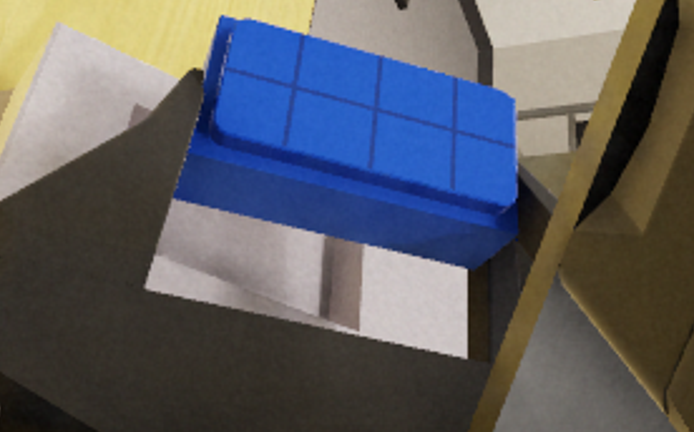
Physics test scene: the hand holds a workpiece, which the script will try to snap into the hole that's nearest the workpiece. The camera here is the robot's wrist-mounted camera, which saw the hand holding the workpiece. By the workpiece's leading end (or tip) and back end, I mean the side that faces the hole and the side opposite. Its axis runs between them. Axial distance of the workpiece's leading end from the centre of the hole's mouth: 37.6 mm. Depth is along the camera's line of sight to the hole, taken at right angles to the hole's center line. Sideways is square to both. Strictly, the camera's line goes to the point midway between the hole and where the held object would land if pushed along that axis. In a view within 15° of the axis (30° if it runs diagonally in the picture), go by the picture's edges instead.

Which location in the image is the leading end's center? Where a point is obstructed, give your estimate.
[336, 167]
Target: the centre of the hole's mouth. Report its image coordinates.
[247, 218]
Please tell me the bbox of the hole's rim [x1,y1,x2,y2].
[95, 102, 365, 332]
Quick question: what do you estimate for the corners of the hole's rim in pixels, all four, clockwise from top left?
[134, 102], [365, 207], [359, 332], [95, 231]
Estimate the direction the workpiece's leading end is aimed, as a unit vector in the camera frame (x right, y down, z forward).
[-0.32, 0.53, 0.78]
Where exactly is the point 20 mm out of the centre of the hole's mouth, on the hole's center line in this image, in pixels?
[291, 179]
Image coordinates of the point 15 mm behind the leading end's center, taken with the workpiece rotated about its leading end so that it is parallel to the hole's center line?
[379, 132]
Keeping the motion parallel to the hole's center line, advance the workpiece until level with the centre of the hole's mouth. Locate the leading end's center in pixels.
[246, 242]
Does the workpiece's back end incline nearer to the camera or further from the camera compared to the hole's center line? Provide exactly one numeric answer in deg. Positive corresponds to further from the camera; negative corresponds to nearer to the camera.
-15
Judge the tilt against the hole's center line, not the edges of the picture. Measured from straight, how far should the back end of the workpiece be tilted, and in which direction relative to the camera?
15°, away from the camera
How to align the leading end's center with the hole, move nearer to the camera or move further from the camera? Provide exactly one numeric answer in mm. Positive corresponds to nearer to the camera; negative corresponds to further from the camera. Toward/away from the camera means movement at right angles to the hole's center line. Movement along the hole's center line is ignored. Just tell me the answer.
-4.9
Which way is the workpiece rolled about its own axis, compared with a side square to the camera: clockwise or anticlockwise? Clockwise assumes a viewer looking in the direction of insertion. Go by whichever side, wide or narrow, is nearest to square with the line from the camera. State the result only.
Anticlockwise
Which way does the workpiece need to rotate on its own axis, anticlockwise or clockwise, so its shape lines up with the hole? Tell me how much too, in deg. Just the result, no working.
Clockwise, 1°
